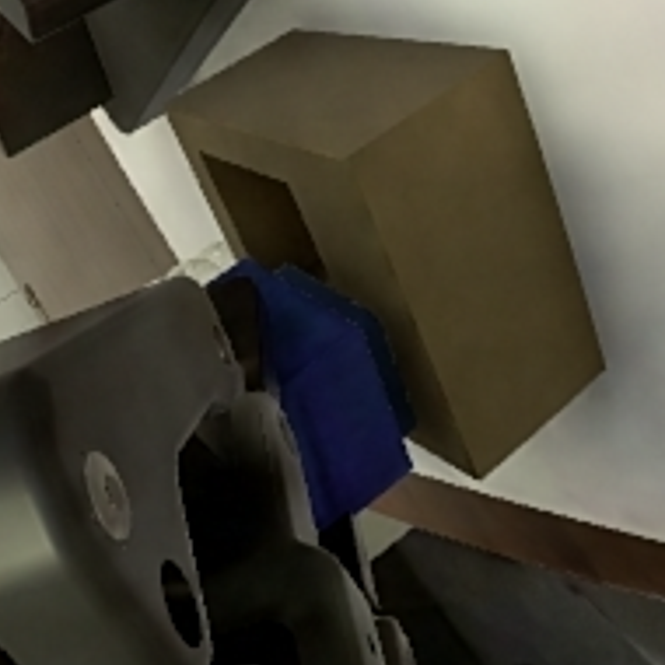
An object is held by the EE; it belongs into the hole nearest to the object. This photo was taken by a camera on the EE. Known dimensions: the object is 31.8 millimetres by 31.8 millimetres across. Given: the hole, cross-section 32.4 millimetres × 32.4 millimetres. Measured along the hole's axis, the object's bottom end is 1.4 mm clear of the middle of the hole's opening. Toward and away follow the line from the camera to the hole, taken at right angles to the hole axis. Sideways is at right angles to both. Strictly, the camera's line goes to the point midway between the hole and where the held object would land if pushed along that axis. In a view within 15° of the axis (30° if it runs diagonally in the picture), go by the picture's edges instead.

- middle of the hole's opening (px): (276, 245)
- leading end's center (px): (351, 345)
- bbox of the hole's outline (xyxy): [198, 150, 360, 347]
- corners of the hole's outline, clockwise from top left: (198, 150), (287, 183), (360, 347), (266, 294)
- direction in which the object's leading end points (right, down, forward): [0.78, -0.48, 0.41]
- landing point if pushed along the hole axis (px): (358, 340)
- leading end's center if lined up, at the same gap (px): (269, 250)

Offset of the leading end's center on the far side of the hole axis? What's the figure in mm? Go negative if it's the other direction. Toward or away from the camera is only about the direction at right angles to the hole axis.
-6.3

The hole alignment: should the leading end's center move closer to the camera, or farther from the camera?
farther

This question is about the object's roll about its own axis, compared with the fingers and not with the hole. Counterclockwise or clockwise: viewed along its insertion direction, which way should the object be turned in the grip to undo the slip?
It should be turned counterclockwise in the grip.

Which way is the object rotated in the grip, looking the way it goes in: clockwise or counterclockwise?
clockwise

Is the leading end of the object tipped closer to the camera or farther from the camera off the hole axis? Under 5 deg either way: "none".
none

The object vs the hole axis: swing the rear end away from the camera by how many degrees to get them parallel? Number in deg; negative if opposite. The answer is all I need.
1

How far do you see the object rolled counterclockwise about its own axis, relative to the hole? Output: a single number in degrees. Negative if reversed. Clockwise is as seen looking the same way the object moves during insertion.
-7

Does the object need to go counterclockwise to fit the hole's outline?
Yes
